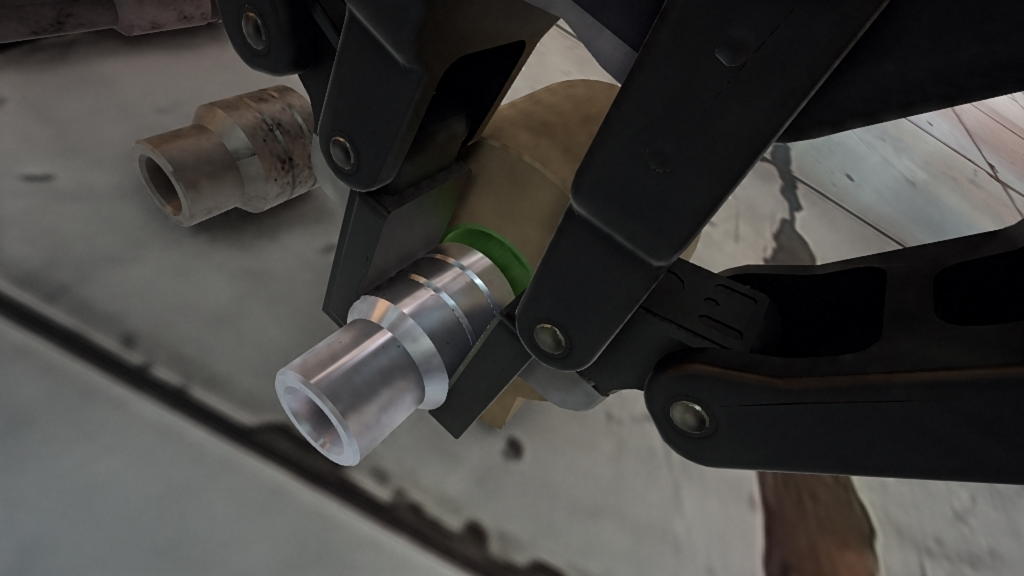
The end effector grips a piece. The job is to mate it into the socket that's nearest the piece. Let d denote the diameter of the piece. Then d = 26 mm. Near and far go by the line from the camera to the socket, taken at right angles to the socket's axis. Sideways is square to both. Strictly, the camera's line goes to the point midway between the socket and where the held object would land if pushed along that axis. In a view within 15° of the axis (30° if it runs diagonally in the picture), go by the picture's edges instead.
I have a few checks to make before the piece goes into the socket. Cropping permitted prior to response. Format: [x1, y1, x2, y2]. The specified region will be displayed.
[270, 90, 660, 480]
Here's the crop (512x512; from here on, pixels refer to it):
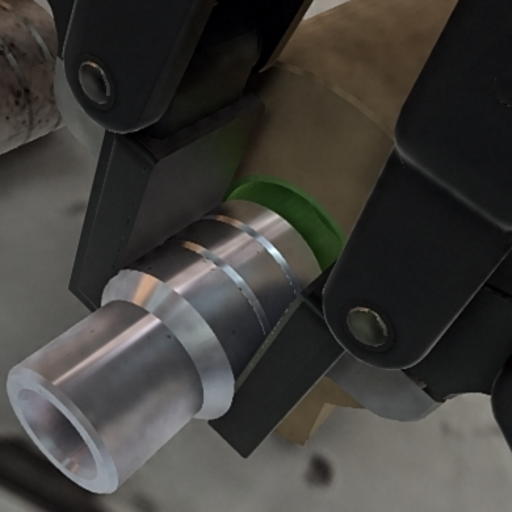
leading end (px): [264, 268]
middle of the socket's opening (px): [283, 255]
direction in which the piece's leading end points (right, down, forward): [0.56, -0.49, 0.67]
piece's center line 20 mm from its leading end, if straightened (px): [182, 335]
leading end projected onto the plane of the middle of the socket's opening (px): [273, 260]

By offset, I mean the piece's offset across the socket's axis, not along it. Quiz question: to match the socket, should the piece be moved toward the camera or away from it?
Toward it

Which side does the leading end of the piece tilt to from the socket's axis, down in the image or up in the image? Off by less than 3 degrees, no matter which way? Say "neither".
neither
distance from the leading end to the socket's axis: 2.8 mm
